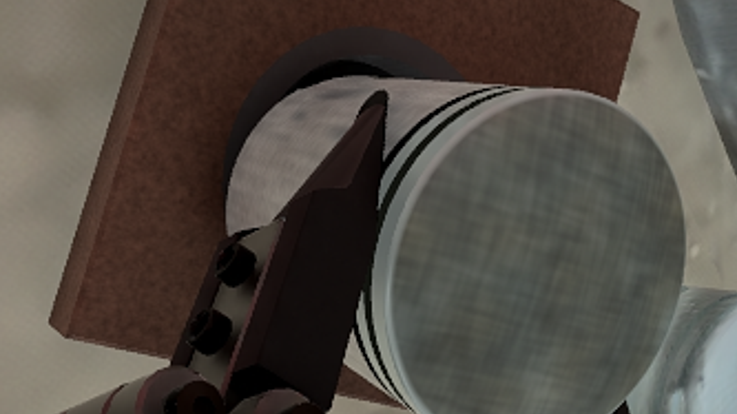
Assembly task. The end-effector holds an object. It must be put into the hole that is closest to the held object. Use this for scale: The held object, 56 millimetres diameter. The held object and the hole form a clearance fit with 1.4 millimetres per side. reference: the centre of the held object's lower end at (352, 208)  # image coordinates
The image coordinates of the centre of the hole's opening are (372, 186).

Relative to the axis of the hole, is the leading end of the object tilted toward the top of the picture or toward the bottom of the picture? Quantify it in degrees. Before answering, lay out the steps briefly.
Leading end at (352, 208)
50 mm back along its center line: (481, 253)
If it were straight, that would be at (492, 223)
The difference has a component of 31.4 px toward the bottom of the picture
At about 5.96 px/mm, that's 31.4 / 5.96 = 5.3 mm
Its back end leans asin(5.3 / 50) = 6° that way, so its leading end points toward the top of the picture
Answer: Up, 6°

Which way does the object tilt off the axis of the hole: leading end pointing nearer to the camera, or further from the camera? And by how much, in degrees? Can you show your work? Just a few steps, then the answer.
Leading end at (352, 208)
50 mm back along its center line: (481, 253)
If it were straight, that would be at (492, 223)
The difference has a component of 7.9 px nearer to the camera
At about 4.8 px/mm, that's 7.9 / 4.8 = 1.6 mm
Its back end leans asin(1.6 / 50) = 2° that way, so its leading end points further from the camera
Answer: Further, 2°

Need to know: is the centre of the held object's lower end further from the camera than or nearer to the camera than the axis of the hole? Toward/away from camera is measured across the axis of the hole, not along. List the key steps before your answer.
Leading end at (352, 208), hole at (372, 186)
Gap along the axis ≈ 7.3 mm
Pushed straight in, it lands at (337, 206)
Its miss has a component of 34.0 px nearer to the camera
Scale that way ≈ 3.93 px/mm
Offset = 34.0 / 3.93 = 8.7 mm
Answer: Nearer

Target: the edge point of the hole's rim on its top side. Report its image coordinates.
(383, 56)

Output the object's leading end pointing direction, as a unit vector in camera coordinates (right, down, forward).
[-0.48, -0.18, 0.86]

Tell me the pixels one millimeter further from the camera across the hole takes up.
3.9
